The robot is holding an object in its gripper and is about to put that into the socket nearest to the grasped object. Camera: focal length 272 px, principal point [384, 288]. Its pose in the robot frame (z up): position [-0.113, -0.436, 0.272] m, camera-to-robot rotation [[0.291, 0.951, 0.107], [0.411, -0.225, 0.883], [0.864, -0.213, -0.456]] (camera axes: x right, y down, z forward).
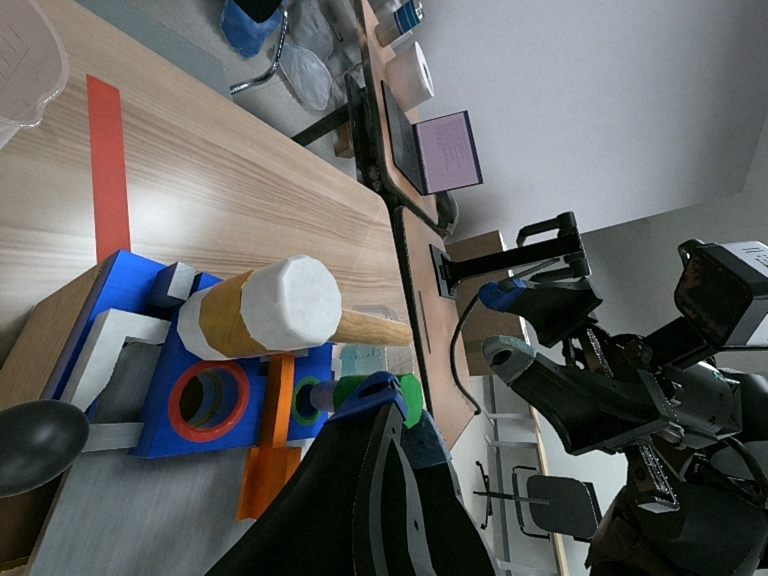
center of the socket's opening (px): [308, 400]
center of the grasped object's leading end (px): [319, 395]
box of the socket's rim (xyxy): [296, 382, 320, 418]
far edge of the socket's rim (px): [320, 399]
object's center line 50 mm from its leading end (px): [387, 398]
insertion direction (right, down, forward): [-0.86, 0.21, 0.46]
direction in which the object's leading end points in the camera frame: [-0.79, 0.20, 0.58]
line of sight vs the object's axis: 40 deg
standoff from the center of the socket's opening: 5 mm
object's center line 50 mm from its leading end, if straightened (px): [394, 392]
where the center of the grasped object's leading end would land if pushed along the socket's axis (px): [312, 395]
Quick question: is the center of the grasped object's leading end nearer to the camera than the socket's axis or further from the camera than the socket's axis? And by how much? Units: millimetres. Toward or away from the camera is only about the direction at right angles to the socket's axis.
further, 3 mm
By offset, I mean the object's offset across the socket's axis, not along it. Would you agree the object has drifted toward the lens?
No
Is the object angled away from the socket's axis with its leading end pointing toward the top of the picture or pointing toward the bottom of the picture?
up
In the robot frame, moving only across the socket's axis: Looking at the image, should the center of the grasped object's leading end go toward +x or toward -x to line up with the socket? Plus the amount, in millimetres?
+x, 1 mm
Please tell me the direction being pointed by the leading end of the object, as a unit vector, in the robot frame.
[0.02, 0.14, -0.99]
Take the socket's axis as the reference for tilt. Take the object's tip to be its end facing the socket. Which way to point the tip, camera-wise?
Toward the camera.
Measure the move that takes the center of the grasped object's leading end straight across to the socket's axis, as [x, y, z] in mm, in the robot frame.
[0.6, -3.8, 0.0]
